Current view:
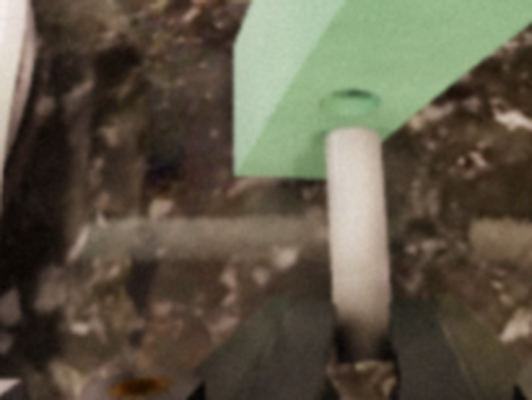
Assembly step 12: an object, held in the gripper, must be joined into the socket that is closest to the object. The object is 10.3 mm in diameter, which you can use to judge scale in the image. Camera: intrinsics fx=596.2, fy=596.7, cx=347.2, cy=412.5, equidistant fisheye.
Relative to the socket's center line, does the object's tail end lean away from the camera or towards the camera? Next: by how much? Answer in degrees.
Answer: 0.0°
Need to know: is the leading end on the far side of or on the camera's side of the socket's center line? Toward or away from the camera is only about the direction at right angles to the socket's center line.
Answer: Far side
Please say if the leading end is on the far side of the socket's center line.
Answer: Yes
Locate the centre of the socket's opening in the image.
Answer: (349, 103)
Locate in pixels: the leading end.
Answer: (352, 134)
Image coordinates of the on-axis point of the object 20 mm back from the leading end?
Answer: (358, 235)
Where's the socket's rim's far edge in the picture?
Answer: (350, 115)
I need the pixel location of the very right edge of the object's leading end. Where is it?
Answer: (379, 133)
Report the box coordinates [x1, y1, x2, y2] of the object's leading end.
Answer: [325, 124, 379, 144]
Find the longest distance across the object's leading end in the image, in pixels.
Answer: 55
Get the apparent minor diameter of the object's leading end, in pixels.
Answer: 20
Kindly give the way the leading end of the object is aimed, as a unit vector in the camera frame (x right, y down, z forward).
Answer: [-0.05, -1.00, -0.07]
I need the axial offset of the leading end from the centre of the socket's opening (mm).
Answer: 3.2
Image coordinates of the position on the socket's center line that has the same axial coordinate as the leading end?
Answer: (350, 119)
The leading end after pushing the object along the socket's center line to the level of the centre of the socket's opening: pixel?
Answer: (351, 119)
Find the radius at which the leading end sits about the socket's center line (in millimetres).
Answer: 7.5
